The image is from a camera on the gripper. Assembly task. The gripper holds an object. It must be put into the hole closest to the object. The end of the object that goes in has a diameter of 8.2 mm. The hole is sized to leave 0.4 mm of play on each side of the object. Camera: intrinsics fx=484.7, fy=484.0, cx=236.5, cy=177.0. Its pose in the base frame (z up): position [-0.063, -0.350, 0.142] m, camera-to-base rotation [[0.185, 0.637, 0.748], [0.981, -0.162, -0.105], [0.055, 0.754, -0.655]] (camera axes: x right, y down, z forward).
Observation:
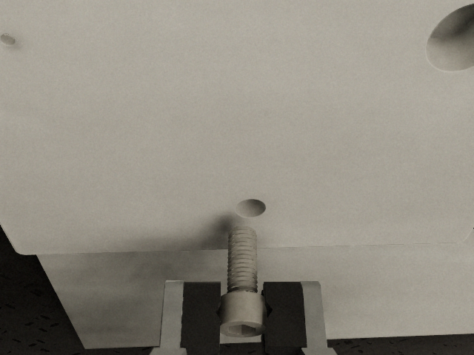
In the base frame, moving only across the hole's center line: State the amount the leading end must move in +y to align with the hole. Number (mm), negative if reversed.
2.9

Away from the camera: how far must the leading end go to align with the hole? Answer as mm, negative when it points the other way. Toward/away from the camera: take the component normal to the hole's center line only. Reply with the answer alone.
0.0

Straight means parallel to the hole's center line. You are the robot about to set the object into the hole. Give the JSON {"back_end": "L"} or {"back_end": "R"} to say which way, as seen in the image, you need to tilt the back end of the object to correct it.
{"back_end": "R"}

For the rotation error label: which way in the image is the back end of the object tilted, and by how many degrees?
Left, 4°

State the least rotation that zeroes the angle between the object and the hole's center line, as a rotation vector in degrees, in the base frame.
[-5, -4, 0]

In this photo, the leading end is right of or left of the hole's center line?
Left

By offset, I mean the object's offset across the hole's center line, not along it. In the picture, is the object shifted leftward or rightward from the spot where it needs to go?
It's shifted leftward.

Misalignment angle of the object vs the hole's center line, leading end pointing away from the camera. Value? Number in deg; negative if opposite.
-5
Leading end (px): (242, 233)
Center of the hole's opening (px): (250, 209)
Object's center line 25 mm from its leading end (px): (242, 317)
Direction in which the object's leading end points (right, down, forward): [0.01, -0.81, 0.59]
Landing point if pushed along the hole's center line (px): (240, 209)
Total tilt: 6°
